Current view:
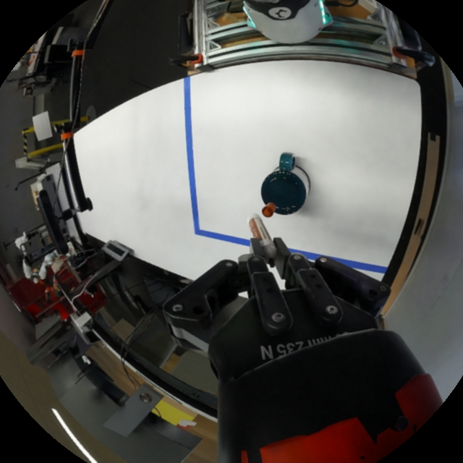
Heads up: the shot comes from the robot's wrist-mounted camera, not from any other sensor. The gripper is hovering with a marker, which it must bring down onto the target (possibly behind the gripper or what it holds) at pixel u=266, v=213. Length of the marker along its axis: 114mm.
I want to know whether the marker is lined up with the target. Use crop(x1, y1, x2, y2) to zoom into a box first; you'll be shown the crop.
crop(190, 180, 290, 280)
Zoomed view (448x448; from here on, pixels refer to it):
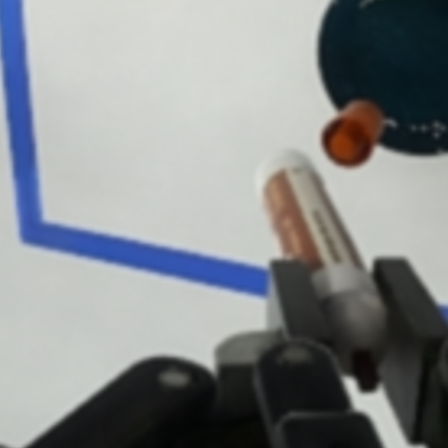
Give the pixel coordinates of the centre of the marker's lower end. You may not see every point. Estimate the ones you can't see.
(286, 177)
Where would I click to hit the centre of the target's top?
(342, 148)
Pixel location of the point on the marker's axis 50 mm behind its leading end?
(313, 243)
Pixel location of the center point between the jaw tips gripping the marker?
(335, 303)
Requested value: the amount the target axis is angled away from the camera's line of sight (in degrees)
26 degrees
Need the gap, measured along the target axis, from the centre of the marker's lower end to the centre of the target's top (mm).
33.9 mm
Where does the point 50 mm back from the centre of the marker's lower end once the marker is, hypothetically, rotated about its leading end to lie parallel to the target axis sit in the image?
(218, 257)
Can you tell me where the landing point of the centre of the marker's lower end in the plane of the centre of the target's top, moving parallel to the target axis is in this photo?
(320, 137)
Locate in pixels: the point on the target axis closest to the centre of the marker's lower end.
(310, 190)
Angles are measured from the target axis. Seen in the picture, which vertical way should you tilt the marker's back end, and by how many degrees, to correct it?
Down, 7°
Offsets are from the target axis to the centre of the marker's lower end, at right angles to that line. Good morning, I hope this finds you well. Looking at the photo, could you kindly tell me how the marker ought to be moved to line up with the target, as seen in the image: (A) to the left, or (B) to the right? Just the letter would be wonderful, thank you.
B
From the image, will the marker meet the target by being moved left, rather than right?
No
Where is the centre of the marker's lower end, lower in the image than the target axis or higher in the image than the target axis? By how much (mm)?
higher, 2.4 mm
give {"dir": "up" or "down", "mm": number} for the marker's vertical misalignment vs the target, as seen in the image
{"dir": "up", "mm": 2.4}
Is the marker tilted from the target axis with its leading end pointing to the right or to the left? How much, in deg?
left, 26 degrees
